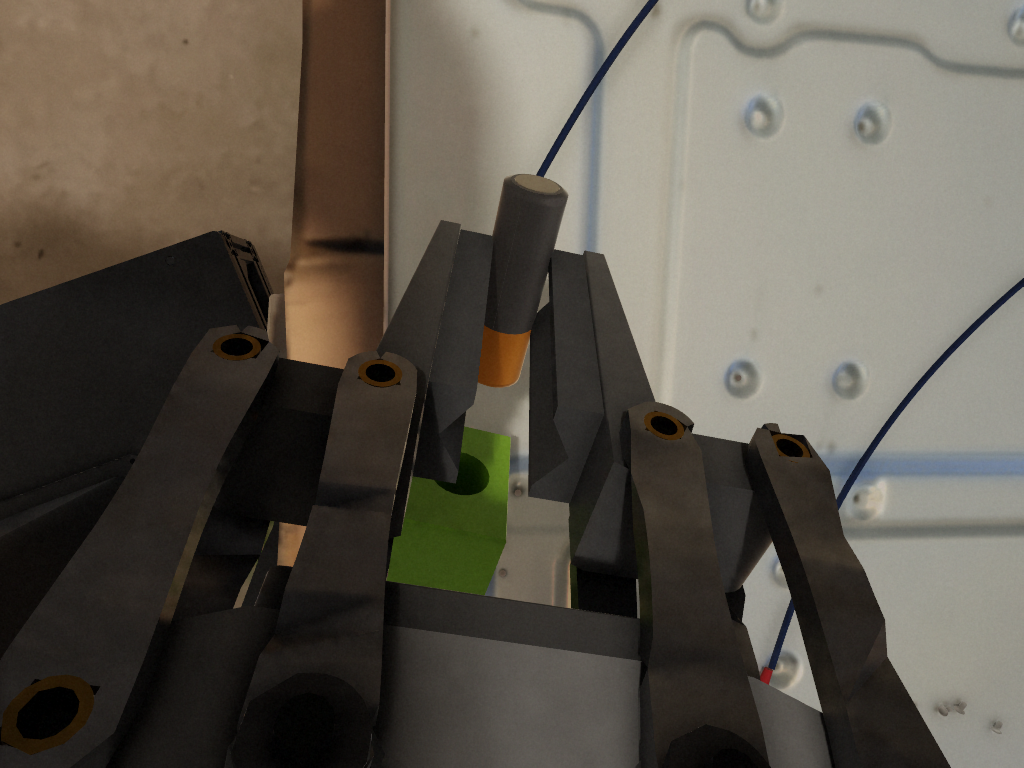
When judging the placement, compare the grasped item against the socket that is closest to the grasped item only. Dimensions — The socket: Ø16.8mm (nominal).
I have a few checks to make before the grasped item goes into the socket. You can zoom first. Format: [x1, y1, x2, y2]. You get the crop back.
[330, 120, 740, 530]
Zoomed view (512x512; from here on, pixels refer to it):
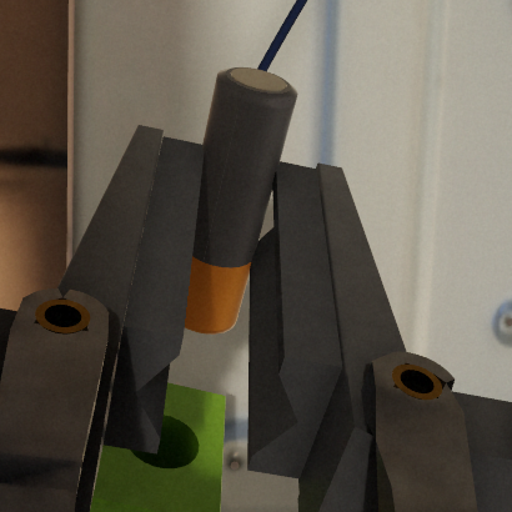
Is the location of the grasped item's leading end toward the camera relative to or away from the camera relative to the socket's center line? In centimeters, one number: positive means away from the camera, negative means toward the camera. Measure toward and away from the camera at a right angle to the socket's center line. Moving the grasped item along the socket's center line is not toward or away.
0.22
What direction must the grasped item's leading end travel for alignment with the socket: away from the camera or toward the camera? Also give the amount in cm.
toward, 0.22 cm
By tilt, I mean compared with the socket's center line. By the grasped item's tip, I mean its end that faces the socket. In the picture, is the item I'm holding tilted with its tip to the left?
No
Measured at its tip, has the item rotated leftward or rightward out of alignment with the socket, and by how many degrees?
Rightward, 3°
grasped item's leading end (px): (201, 320)
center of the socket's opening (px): (162, 440)
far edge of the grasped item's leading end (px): (206, 304)
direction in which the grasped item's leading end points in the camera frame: [-0.21, 0.79, 0.57]
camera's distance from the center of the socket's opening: 18.6 cm
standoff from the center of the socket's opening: 3.26 cm
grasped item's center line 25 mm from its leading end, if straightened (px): (234, 214)
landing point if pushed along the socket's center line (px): (165, 434)
